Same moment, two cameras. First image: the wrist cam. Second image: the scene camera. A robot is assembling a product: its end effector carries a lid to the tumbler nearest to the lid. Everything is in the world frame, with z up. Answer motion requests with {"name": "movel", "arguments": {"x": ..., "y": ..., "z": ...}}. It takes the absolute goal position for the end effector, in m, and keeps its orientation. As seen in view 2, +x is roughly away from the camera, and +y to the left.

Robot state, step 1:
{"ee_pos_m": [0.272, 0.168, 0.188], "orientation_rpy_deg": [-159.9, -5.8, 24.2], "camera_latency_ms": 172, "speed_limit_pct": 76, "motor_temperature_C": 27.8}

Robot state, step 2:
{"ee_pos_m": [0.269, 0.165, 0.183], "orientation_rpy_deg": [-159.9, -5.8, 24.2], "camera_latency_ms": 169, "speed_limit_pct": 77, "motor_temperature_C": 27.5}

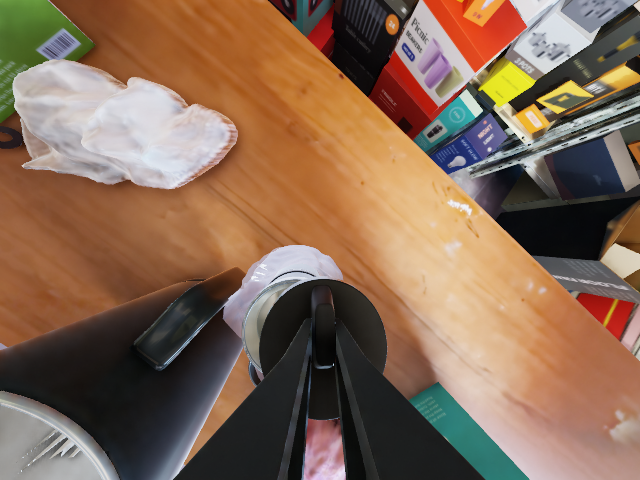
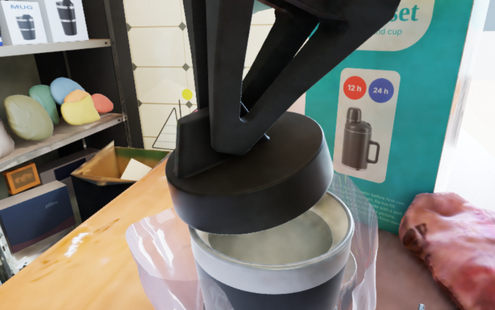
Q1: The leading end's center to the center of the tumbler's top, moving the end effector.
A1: {"name": "movel", "arguments": {"x": 0.253, "y": 0.158, "z": 0.174}}

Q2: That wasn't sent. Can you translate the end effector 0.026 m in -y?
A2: {"name": "movel", "arguments": {"x": 0.269, "y": 0.139, "z": 0.183}}
